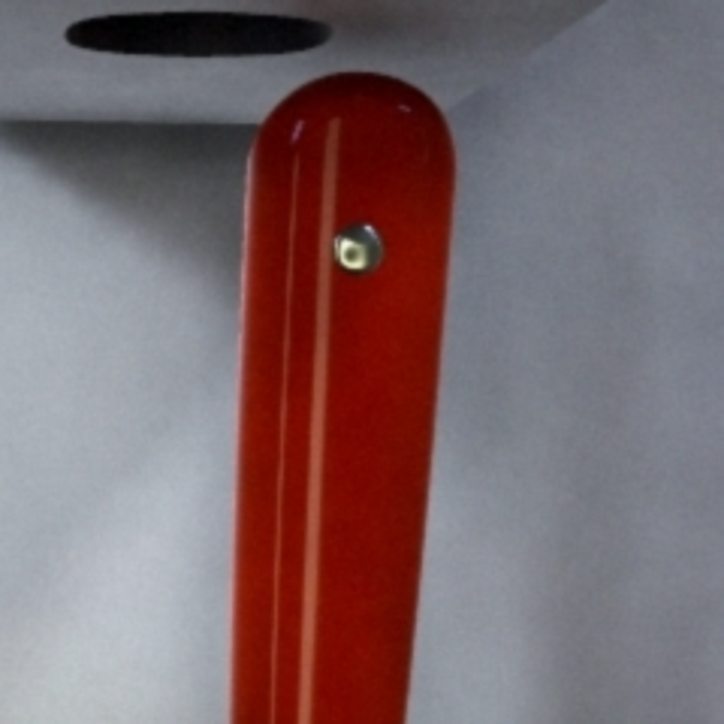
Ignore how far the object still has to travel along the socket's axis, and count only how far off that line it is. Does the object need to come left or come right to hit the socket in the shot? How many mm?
Left, 14.8 mm
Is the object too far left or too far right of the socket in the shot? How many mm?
Right, 14.8 mm
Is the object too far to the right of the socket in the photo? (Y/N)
Y
